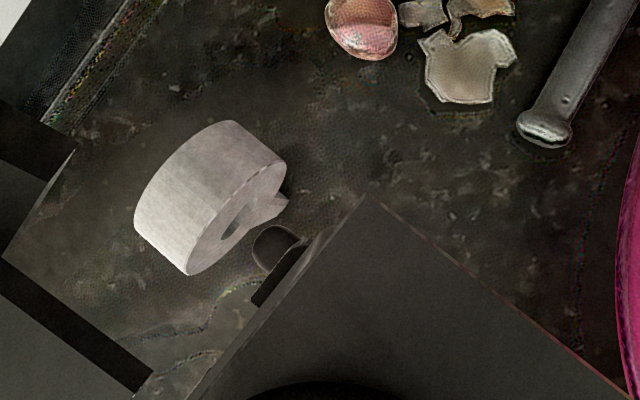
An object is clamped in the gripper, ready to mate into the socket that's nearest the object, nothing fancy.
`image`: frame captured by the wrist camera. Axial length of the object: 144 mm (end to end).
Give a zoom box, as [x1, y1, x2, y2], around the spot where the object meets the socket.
[200, 170, 300, 270]
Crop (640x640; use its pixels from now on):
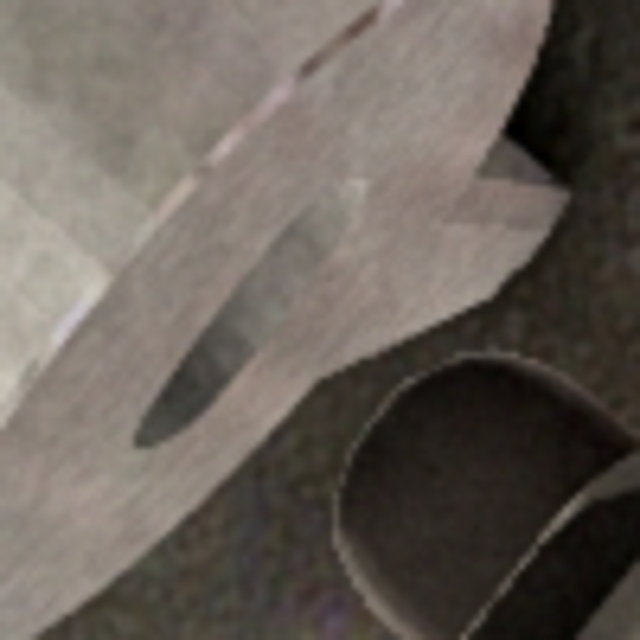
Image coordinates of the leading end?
[382, 417]
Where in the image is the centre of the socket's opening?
[252, 314]
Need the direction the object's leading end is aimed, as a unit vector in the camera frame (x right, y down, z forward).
[-0.76, -0.63, 0.14]
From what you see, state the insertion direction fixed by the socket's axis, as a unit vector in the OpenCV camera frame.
[-0.77, -0.63, 0.12]
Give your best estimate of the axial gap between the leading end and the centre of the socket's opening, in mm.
9.7 mm
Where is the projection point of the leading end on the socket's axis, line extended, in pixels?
[368, 413]
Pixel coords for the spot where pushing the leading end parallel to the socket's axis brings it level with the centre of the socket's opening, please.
[268, 320]
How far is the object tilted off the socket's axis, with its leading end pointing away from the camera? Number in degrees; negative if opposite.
1
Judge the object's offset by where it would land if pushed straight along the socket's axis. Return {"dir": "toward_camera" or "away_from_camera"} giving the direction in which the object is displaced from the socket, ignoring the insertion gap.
{"dir": "away_from_camera"}
